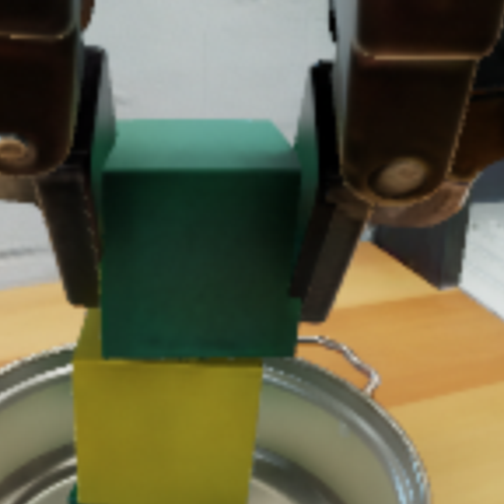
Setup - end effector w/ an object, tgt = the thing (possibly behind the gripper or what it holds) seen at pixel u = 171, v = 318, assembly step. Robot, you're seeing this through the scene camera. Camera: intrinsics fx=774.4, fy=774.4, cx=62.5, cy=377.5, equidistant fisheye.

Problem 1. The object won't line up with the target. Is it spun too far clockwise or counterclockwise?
It's spun 6° too far counterclockwise.
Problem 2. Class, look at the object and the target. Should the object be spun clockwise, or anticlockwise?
clockwise
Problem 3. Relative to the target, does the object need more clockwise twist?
Yes.
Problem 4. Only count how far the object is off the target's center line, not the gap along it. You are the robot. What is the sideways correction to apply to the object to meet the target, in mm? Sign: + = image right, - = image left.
-3.3 mm
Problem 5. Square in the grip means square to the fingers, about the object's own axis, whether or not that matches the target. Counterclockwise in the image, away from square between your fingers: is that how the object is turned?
Yes
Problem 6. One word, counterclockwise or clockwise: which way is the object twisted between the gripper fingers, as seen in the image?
counterclockwise
